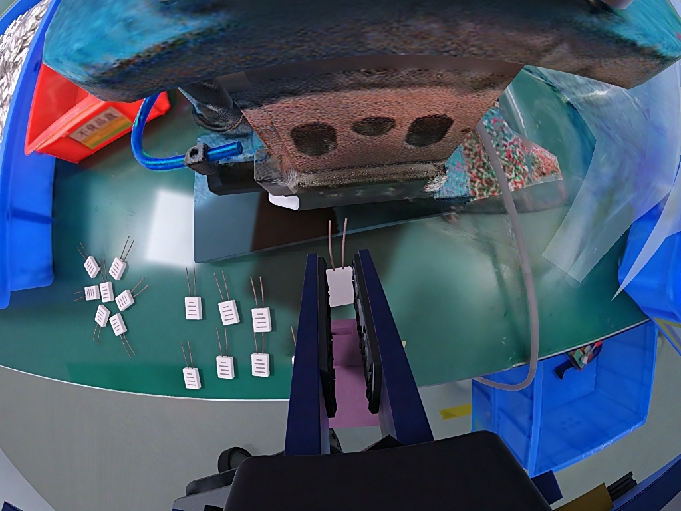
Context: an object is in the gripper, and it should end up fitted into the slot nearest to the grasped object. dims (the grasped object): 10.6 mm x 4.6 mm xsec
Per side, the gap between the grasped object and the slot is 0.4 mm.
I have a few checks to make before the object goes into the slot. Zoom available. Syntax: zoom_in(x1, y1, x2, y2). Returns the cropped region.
zoom_in(270, 200, 440, 370)
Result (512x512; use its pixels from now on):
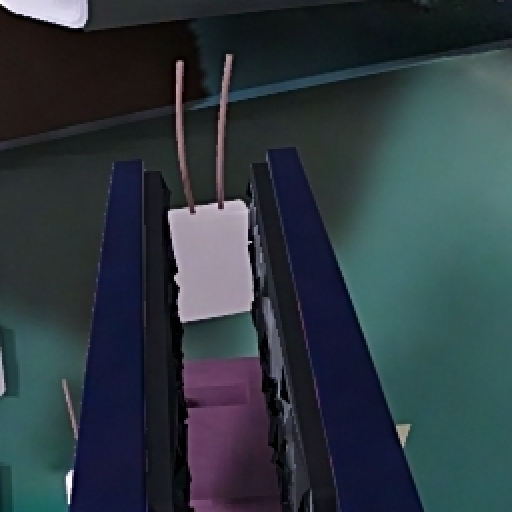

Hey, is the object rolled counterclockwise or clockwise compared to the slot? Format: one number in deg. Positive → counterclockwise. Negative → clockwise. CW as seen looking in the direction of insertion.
13

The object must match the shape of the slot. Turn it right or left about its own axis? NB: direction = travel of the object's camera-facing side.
left

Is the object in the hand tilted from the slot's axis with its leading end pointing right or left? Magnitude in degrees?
left, 1°

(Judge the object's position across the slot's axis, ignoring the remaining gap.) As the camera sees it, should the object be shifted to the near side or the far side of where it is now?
the far side

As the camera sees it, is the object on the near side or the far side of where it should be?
the near side

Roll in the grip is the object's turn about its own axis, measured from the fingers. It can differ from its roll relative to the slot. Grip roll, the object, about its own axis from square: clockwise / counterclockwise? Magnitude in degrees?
counterclockwise, 10°

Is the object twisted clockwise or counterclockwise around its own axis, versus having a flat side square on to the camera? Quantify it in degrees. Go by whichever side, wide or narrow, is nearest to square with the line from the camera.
counterclockwise, 10°

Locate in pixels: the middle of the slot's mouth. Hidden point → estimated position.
[210, 396]

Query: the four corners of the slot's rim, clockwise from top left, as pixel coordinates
[172, 388], [249, 383], [249, 403], [170, 408]

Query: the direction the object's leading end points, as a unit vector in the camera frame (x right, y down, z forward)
[0.07, 0.93, 0.35]

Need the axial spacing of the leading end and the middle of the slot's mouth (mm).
16.6 mm

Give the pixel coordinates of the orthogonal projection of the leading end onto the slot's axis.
[200, 295]

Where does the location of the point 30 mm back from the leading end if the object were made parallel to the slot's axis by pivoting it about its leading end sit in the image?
[194, 92]

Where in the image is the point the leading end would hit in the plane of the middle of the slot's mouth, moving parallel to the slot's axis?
[224, 412]
